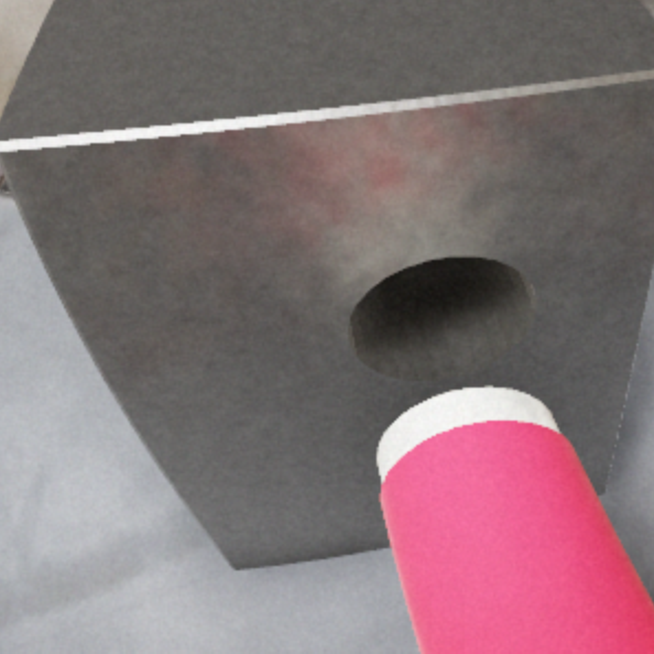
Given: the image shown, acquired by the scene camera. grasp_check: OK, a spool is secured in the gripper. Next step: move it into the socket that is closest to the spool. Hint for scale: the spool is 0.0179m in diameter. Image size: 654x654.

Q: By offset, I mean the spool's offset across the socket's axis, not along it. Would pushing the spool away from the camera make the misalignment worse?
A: No
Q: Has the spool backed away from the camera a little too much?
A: No
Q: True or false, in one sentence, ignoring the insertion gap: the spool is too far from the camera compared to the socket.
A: False, it is not too far from the camera.
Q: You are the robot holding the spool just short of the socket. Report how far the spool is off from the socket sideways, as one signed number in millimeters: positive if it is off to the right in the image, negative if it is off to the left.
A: -1.6 mm
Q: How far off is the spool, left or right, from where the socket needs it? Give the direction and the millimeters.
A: 1.6 mm left
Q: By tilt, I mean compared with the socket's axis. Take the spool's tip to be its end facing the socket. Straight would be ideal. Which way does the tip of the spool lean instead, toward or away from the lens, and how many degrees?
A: Away from the lens, 9°
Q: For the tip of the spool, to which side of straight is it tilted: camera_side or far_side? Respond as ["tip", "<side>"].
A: ["tip", "far_side"]
